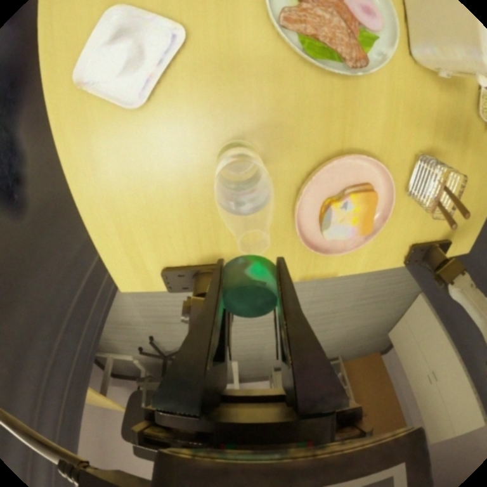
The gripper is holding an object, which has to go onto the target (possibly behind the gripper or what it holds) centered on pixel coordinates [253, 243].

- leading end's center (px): (250, 276)
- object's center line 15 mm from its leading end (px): (250, 297)
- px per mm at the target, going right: 1.4
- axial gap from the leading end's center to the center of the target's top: 39.7 mm
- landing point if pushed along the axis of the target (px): (244, 234)
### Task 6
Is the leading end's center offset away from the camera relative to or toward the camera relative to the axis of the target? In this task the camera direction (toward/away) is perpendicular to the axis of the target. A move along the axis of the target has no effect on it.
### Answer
toward
